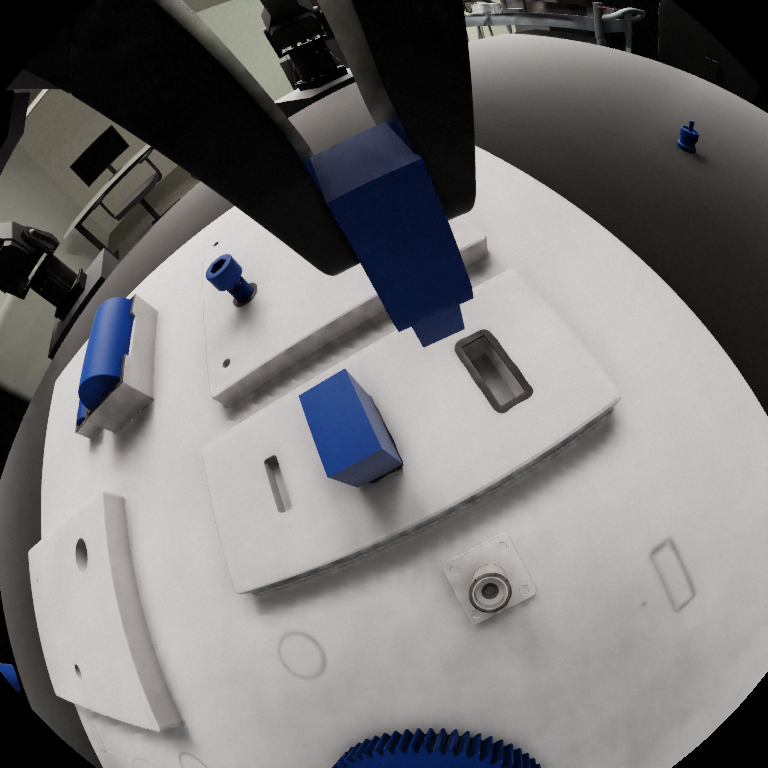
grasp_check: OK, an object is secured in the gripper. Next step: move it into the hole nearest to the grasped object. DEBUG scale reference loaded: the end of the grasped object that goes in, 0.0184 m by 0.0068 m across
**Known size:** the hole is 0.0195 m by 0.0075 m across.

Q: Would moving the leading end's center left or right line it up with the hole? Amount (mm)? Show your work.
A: Leading end at (421, 291), hole at (492, 368)
Gap along the axis ≈ 35.9 mm
Pushed straight in, it lands at (449, 383)
Its miss has a component of 44.5 px left
Scale that way ≈ 3.95 px/mm
Offset = 44.5 / 3.95 = 11.3 mm
=> Right, 11.3 mm

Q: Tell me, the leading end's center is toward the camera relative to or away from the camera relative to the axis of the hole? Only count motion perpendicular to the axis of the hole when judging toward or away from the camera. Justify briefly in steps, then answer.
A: Leading end at (421, 291), hole at (492, 368)
Gap along the axis ≈ 35.9 mm
Pushed straight in, it lands at (449, 383)
Its miss has a component of 8.8 px toward the camera
Scale that way ≈ 3.61 px/mm
Offset = 8.8 / 3.61 = 2.4 mm
=> Toward

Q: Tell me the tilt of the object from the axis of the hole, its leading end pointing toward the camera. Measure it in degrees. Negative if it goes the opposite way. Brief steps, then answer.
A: If it were straight, the object would be seen about 42° from end-on
It's seen about 34° from end-on
Its top leans 42 - 34 = 8° toward the camera, so its leading end points away from the camera
=> -8

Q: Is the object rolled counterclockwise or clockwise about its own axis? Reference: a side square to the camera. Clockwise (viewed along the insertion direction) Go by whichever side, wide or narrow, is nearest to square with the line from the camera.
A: Counterclockwise

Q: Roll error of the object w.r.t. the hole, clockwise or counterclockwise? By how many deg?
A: Clockwise, 8°
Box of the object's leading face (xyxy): [383, 244, 465, 347]
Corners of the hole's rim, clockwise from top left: (460, 347), (484, 334), (526, 391), (500, 406)
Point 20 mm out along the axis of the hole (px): (491, 323)
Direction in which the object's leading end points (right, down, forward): [0.31, 0.27, 0.91]
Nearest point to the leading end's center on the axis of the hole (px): (488, 268)
